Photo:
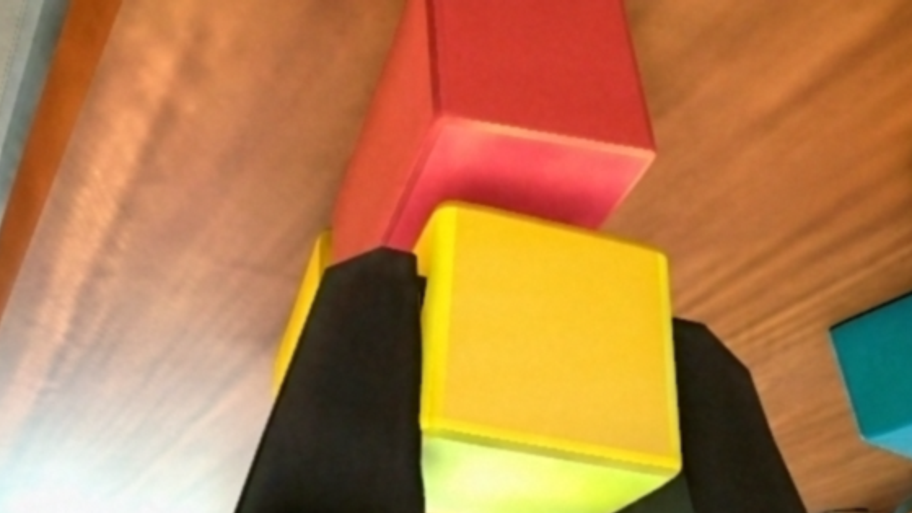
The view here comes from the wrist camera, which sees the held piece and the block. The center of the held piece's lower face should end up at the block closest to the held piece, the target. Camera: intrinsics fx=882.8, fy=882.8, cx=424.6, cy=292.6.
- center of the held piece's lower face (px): (515, 276)
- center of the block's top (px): (469, 270)
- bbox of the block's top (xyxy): [327, 114, 667, 369]
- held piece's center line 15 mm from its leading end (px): (512, 380)
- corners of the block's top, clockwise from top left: (436, 114), (667, 153), (490, 369), (327, 354)
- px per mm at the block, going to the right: 6.9
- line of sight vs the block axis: 58 degrees
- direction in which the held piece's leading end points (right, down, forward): [0.07, -0.86, 0.50]
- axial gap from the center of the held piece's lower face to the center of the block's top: 6.9 mm
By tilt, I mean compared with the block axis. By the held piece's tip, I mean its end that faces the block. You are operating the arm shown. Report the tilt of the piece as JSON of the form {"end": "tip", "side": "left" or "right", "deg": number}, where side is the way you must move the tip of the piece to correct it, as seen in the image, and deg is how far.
{"end": "tip", "side": "left", "deg": 7}
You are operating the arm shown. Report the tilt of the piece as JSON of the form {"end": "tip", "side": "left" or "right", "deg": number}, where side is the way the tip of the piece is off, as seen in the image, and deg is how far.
{"end": "tip", "side": "right", "deg": 7}
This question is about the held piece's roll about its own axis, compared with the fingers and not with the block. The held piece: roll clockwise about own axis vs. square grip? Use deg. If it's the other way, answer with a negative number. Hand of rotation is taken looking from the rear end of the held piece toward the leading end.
-1
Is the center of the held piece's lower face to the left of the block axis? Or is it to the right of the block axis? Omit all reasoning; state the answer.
right
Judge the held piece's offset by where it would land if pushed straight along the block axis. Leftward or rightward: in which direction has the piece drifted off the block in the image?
Rightward
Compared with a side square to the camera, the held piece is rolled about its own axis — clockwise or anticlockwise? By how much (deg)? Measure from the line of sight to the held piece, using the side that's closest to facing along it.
20 degrees clockwise
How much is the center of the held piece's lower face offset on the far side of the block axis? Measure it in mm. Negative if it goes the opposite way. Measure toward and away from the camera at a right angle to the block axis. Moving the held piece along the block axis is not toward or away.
-8.7
